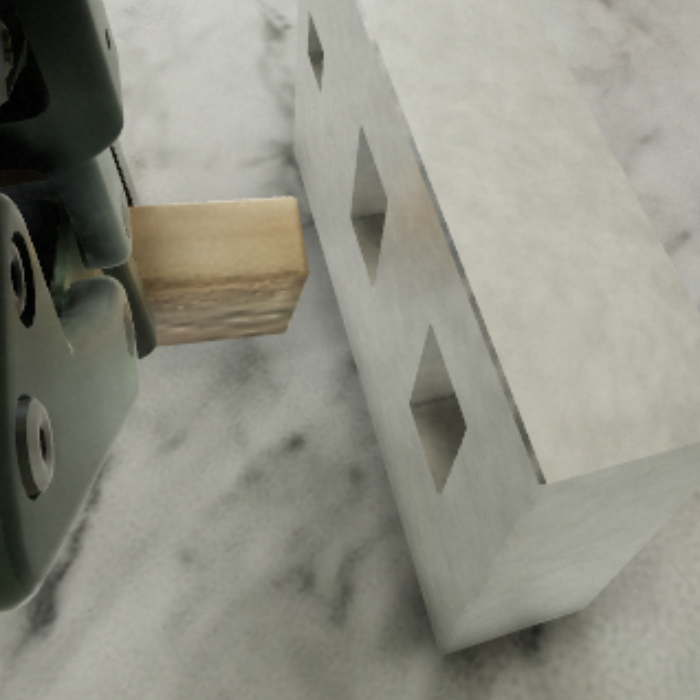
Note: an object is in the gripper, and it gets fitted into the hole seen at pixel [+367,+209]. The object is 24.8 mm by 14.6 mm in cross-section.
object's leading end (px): (292, 267)
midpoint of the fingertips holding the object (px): (81, 301)
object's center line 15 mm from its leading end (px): (202, 274)
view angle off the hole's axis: 78°
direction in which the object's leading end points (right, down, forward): [0.94, -0.04, 0.35]
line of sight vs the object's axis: 79°
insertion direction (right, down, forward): [0.94, -0.16, 0.29]
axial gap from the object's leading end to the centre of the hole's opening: 0.012 m
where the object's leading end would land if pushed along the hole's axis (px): (358, 254)

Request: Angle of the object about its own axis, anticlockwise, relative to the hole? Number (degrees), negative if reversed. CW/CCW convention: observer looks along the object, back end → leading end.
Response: -8

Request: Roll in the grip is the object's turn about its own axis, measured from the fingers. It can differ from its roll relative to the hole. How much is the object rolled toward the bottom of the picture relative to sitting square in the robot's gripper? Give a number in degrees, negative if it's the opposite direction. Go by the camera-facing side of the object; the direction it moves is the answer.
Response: 4

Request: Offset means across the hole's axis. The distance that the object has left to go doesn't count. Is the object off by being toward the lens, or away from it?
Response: Away from the lens, 14 mm.

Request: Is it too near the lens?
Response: No

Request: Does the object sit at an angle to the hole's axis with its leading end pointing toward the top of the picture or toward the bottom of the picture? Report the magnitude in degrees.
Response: 6° down

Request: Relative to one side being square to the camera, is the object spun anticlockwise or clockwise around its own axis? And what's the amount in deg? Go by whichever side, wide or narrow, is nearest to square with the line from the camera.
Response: 25° anticlockwise

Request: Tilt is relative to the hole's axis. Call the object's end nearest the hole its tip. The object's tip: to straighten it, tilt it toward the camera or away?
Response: Toward, by 4°.

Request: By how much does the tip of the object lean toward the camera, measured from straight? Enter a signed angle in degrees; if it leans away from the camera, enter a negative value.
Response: -4°
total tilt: 7°
